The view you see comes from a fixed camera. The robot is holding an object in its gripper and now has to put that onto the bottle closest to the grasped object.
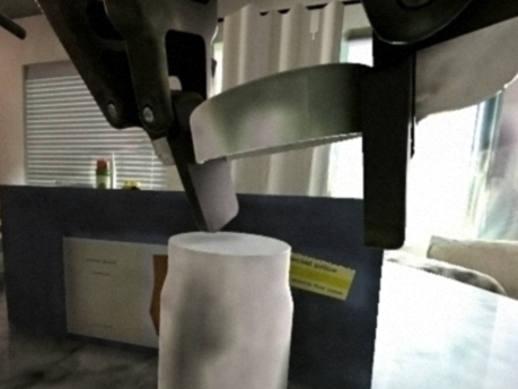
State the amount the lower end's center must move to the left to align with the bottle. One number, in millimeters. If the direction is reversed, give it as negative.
14
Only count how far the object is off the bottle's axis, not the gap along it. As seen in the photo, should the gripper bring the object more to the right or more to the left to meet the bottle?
It should bring it more to the left.
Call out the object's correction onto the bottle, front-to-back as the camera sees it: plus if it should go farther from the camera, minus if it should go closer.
+9 mm
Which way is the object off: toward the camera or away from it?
Toward the camera, 9 mm.
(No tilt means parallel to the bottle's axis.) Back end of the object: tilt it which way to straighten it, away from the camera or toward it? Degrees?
Away from the camera, 9°
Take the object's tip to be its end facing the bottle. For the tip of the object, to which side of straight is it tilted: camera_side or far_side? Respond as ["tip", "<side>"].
["tip", "far_side"]
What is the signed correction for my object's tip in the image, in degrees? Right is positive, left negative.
-10°
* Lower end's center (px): (276, 150)
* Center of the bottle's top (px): (228, 240)
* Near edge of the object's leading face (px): (293, 142)
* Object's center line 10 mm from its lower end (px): (273, 116)
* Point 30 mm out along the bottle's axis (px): (232, 157)
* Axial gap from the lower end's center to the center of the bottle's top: 31 mm
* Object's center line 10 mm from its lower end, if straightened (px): (278, 117)
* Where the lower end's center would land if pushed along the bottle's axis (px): (269, 248)
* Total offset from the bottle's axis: 16 mm
